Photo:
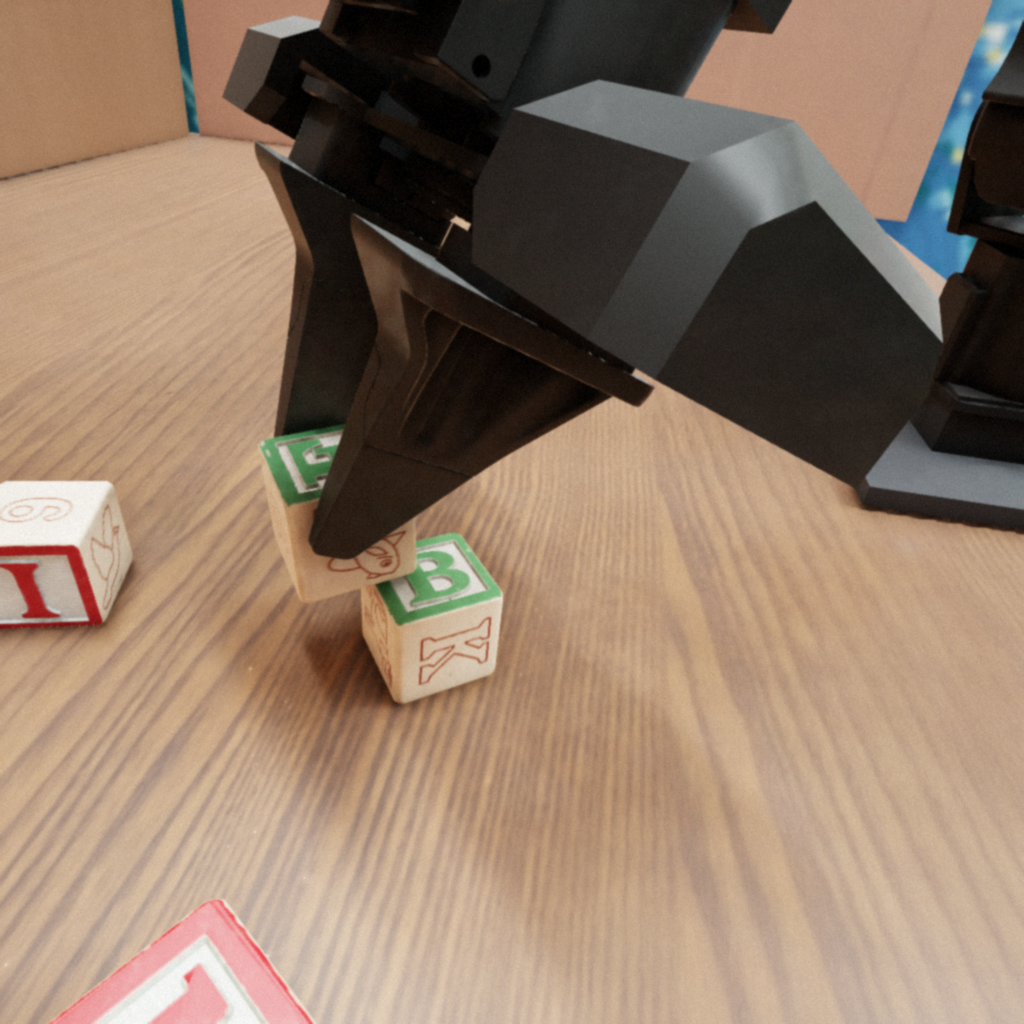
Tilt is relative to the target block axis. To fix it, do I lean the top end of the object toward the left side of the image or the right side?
Right side

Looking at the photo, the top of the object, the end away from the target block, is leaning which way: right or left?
left

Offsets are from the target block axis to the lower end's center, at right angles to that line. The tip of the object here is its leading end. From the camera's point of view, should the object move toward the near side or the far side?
Toward the near side.

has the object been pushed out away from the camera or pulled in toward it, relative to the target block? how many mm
pushed out away from the camera, 6 mm

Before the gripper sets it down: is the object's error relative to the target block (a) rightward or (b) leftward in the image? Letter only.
b

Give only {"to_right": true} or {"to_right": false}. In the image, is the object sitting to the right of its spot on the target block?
{"to_right": false}

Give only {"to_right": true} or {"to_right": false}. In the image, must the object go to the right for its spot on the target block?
{"to_right": true}
